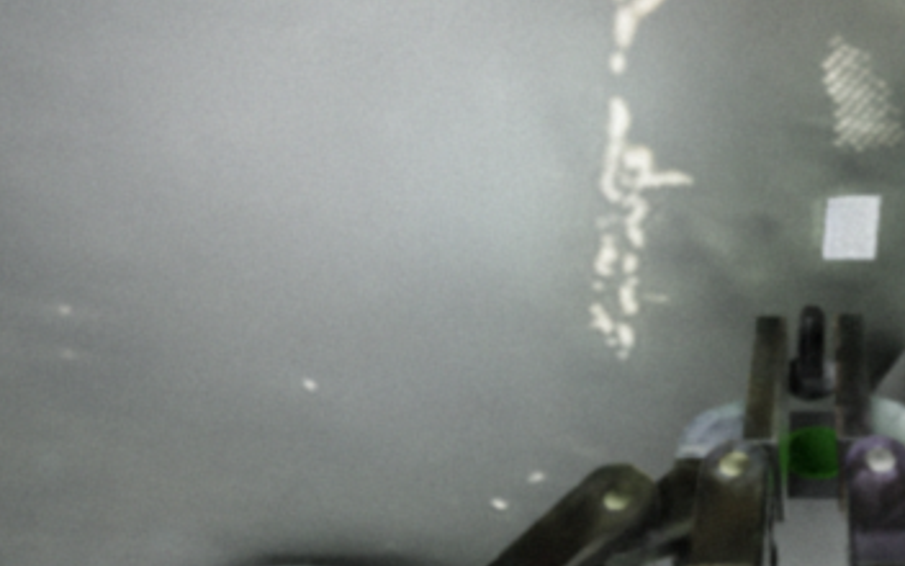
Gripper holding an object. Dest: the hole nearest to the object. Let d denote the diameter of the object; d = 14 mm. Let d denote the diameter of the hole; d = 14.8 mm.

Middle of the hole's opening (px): (817, 451)
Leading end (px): (809, 390)
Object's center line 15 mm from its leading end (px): (810, 336)
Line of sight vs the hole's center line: 49°
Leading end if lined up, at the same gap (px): (816, 396)
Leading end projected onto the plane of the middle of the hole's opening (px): (810, 445)
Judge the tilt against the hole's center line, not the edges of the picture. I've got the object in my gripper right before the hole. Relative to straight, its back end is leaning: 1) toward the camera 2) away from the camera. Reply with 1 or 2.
1
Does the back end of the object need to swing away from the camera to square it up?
Yes
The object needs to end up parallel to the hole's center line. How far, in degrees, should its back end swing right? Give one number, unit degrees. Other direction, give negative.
-1
